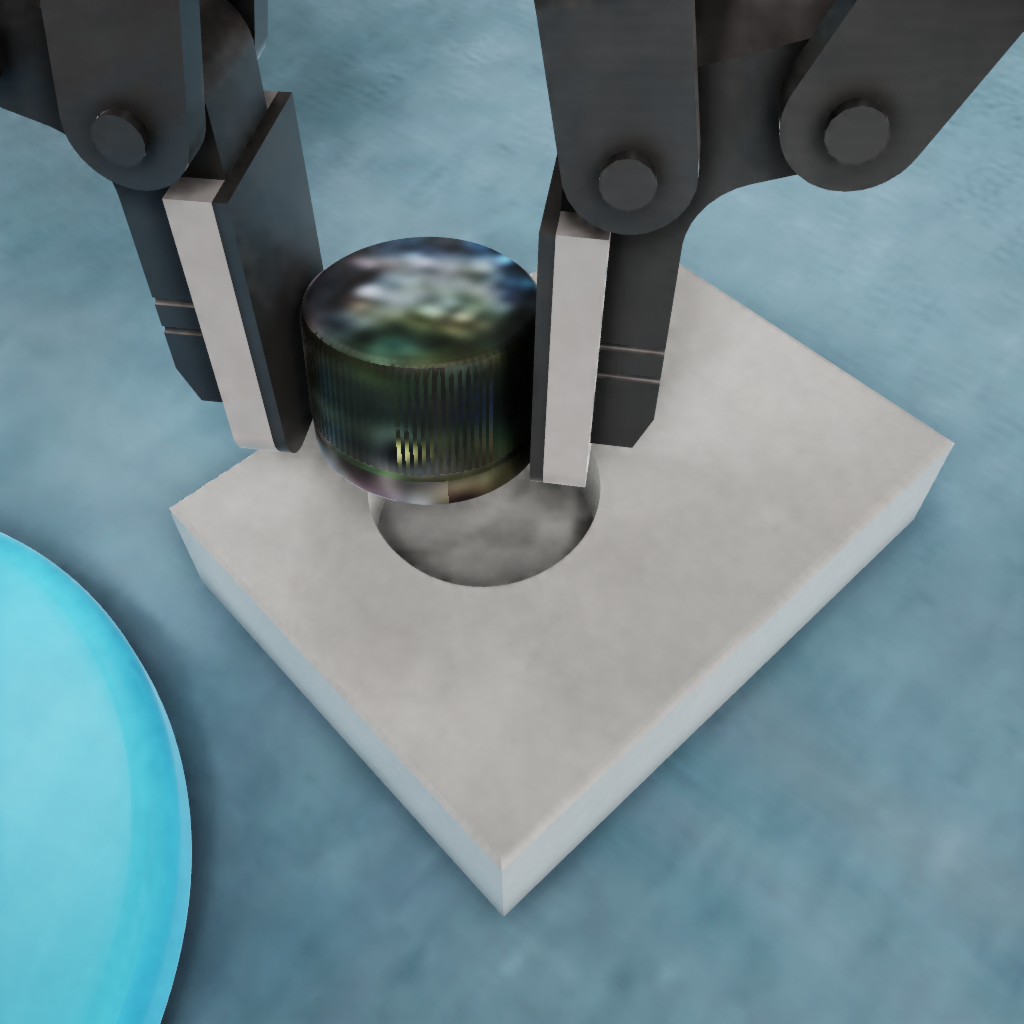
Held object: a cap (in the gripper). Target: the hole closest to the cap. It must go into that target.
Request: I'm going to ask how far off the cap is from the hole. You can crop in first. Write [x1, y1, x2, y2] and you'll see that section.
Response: [190, 50, 780, 640]
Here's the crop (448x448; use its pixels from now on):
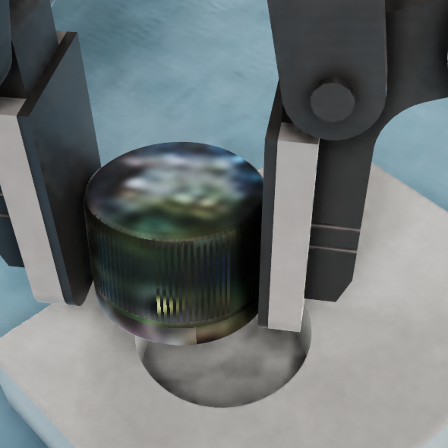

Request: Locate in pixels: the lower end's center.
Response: (181, 288)

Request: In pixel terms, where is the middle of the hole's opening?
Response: (222, 328)

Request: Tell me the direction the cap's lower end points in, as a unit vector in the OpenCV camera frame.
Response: [-0.02, 0.74, 0.68]

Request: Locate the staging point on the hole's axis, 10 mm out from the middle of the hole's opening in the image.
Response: (220, 293)

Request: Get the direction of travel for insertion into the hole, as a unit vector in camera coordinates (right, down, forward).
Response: [0.00, 0.58, 0.81]

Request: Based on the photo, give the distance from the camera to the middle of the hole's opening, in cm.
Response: 14.4 cm

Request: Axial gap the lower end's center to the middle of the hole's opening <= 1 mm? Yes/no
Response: No

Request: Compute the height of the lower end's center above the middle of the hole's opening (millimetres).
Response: 10.0 mm

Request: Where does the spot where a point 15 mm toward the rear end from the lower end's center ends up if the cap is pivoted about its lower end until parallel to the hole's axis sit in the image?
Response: (175, 226)

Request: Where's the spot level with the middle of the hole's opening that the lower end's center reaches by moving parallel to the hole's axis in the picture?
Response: (185, 323)

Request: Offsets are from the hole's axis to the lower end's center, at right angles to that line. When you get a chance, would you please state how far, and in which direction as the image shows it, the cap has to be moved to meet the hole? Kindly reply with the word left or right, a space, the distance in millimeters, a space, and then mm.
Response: right 6.6 mm

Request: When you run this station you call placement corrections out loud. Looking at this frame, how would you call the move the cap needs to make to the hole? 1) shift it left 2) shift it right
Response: 2

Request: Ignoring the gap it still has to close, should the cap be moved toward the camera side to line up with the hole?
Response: Yes

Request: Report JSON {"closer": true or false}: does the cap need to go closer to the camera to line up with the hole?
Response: {"closer": true}

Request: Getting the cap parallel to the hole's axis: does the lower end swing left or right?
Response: Right

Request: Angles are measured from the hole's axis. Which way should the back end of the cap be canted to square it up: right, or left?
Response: It should be canted left.

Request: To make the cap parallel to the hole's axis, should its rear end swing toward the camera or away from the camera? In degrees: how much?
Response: Toward, 11.6°
